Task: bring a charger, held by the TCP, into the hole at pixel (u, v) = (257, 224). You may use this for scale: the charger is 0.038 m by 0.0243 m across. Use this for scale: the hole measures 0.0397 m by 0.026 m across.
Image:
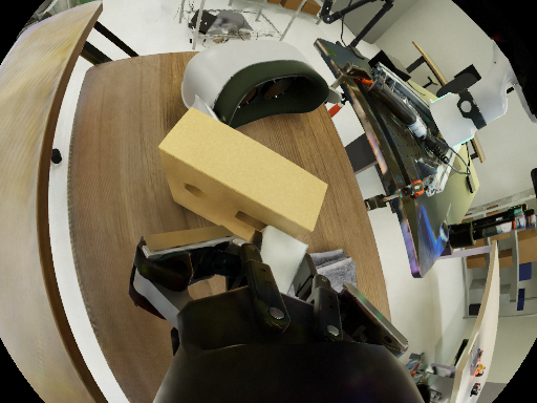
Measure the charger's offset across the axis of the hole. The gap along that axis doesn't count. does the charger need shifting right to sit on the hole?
no
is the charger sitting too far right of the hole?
yes
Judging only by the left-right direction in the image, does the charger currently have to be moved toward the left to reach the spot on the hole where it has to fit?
Yes
